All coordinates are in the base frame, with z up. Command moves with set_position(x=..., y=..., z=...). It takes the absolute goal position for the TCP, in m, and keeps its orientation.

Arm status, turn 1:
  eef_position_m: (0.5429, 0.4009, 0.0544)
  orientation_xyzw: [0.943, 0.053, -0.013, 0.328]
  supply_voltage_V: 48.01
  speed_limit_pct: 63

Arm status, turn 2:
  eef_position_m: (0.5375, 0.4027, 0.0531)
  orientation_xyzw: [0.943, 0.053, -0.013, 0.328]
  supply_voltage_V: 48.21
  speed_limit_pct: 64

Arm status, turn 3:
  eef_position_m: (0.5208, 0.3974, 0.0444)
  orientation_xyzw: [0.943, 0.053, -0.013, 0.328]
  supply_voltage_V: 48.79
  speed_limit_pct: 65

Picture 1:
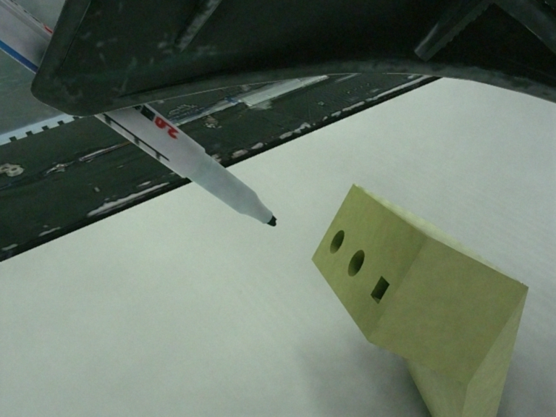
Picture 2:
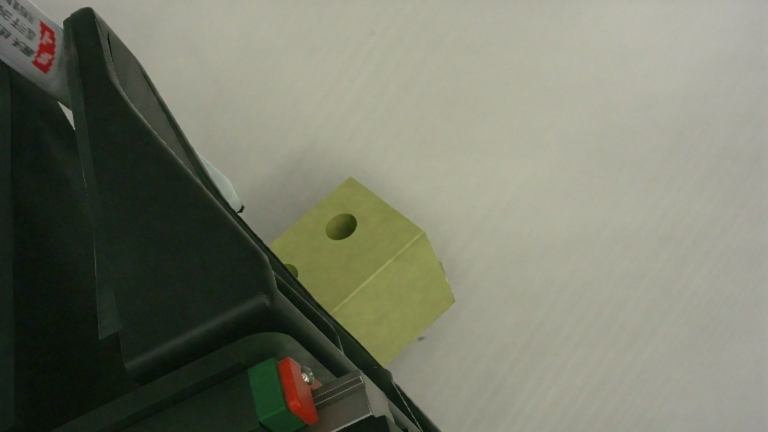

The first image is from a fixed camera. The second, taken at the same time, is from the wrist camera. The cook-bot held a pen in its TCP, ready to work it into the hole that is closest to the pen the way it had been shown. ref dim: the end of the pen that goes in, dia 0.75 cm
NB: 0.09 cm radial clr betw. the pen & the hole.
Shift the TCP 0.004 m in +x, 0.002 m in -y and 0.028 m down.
set_position(x=0.5248, y=0.3954, z=0.0164)

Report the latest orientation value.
[0.943, 0.053, -0.013, 0.328]
